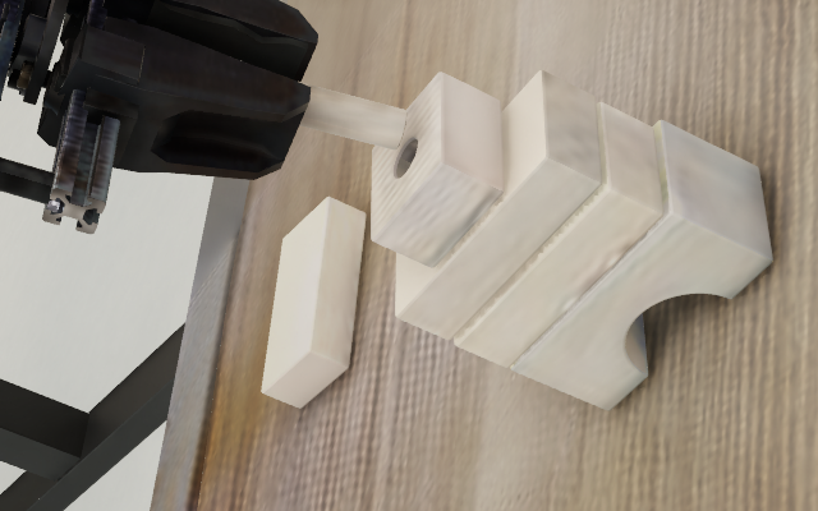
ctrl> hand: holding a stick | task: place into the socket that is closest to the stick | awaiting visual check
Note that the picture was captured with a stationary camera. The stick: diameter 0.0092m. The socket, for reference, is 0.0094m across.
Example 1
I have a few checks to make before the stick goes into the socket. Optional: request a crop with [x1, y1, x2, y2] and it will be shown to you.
[260, 30, 460, 230]
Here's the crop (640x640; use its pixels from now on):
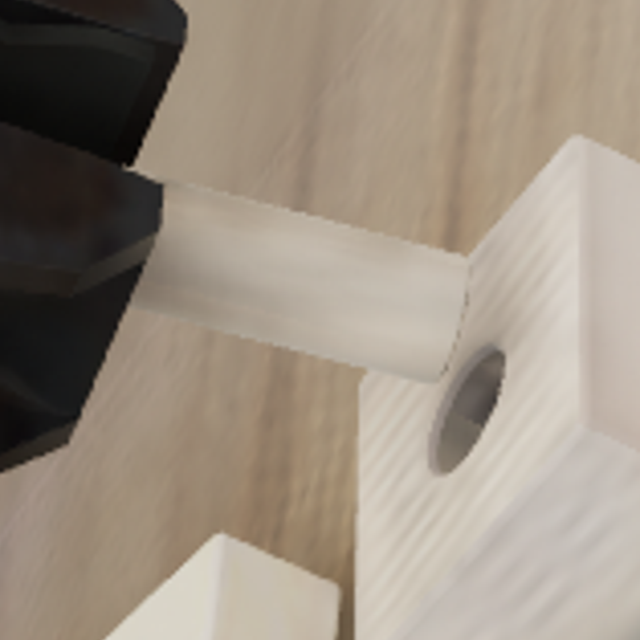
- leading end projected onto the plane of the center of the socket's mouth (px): (493, 341)
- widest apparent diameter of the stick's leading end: 133 px
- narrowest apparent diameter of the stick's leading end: 25 px
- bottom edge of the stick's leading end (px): (434, 386)
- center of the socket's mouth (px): (463, 408)
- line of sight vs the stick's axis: 79°
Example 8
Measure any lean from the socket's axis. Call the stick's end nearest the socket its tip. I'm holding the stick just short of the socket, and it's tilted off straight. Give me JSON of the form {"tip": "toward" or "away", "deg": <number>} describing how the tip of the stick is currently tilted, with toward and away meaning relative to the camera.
{"tip": "toward", "deg": 10}
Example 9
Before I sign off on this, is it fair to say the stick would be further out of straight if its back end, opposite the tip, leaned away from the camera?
Yes
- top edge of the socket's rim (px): (492, 344)
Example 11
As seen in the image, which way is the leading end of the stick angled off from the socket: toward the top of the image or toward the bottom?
top
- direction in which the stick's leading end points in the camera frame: [0.95, 0.24, 0.20]
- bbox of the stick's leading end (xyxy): [431, 257, 472, 386]
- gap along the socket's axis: 3.5 mm
